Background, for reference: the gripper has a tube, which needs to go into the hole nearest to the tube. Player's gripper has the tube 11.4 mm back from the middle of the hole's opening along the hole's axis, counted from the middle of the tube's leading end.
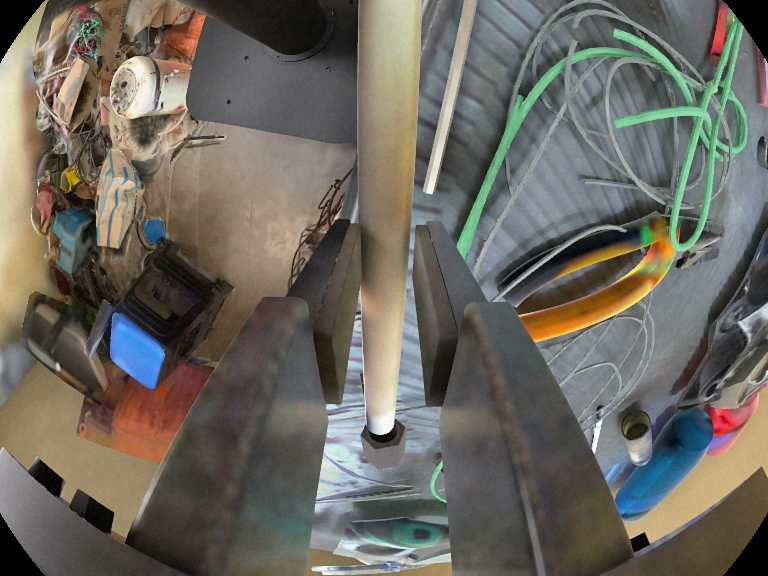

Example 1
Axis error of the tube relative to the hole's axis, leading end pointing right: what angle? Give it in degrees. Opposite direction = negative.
-3
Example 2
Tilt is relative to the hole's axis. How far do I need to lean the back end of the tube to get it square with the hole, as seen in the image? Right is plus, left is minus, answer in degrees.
-3°
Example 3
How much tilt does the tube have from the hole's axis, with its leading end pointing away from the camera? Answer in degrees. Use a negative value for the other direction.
6
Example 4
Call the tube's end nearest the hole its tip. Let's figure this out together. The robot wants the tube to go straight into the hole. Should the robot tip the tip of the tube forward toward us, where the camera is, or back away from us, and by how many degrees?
Forward toward us, 6 degrees.
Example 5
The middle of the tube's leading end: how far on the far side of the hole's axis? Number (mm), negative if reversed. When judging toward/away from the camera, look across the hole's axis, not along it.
-2.1
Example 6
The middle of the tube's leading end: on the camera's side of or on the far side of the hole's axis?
camera's side
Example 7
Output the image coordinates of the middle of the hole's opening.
(383, 431)
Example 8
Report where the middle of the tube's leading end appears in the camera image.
(380, 423)
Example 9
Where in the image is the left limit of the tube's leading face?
(365, 423)
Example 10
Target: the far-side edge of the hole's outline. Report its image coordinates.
(381, 419)
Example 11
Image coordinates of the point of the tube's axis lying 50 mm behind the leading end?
(381, 364)
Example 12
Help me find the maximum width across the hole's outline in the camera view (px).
28 px
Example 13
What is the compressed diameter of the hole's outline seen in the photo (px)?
23 px
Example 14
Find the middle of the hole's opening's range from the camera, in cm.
17.8 cm
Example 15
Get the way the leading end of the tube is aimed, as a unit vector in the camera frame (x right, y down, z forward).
[-0.02, 0.81, 0.59]
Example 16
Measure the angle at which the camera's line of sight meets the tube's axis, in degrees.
29 degrees
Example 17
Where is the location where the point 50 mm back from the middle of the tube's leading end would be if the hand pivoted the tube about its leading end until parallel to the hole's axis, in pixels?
(373, 355)
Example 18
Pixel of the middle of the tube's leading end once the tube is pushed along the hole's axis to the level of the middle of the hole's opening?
(381, 434)
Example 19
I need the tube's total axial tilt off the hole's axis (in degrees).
7 degrees
